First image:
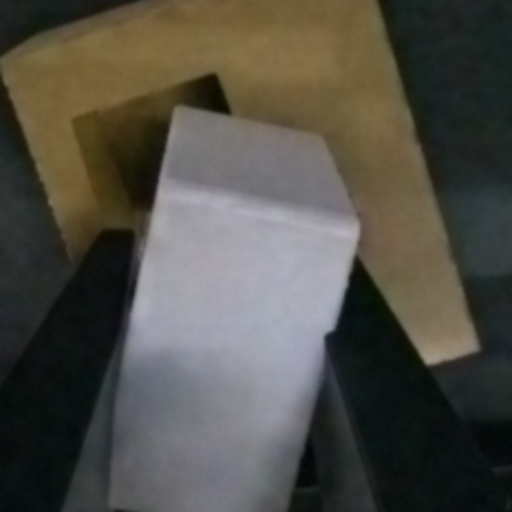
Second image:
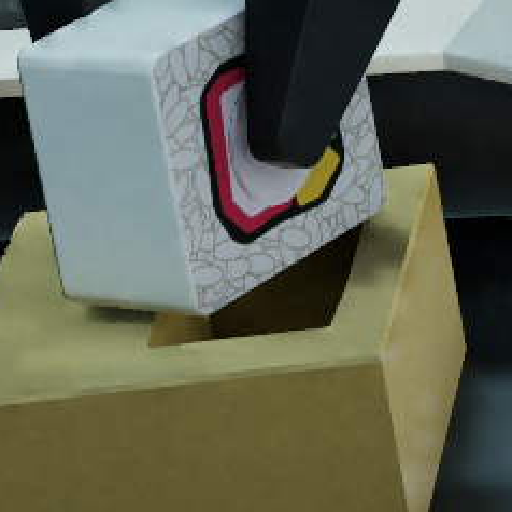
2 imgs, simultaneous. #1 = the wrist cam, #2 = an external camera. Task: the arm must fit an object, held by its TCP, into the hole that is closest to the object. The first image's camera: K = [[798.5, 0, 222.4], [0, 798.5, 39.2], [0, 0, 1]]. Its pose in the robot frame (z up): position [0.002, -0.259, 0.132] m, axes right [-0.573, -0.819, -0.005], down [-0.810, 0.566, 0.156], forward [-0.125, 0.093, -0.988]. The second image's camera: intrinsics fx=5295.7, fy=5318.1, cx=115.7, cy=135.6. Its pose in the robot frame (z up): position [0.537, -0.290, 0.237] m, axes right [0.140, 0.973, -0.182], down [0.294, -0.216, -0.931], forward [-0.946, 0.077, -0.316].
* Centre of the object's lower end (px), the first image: (220, 241)
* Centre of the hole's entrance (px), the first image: (185, 219)
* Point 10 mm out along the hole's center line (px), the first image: (181, 249)
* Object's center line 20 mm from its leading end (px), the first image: (221, 316)
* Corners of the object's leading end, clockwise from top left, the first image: (175, 101), (322, 132), (262, 373), (123, 346)
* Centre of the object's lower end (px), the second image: (229, 256)
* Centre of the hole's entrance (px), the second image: (258, 276)
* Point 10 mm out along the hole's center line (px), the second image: (243, 194)
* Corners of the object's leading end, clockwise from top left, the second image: (64, 307), (255, 195), (389, 206), (200, 321)
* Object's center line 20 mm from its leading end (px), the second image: (197, 92)
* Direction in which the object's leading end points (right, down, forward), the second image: [0.18, 0.94, 0.30]
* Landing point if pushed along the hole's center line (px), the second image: (231, 267)
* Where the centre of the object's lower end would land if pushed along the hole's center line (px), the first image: (220, 237)
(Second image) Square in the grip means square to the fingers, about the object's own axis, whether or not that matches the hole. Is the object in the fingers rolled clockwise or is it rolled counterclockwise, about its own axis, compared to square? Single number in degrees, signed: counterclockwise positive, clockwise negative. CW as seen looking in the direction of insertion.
-12
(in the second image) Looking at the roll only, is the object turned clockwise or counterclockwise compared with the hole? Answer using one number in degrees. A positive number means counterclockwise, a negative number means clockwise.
-30
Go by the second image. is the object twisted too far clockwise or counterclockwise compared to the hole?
clockwise
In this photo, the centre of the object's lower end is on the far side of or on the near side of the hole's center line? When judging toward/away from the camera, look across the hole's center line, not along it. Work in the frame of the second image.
Far side
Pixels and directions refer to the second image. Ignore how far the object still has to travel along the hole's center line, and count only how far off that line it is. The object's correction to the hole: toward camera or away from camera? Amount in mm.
Toward camera, 4.6 mm.
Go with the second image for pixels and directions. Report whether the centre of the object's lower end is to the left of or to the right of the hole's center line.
Left
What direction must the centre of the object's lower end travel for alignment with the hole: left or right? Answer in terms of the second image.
Right
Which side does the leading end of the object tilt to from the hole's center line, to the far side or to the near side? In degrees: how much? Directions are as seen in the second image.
1 degree to the near side
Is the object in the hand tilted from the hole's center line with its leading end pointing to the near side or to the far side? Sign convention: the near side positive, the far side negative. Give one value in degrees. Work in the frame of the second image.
1
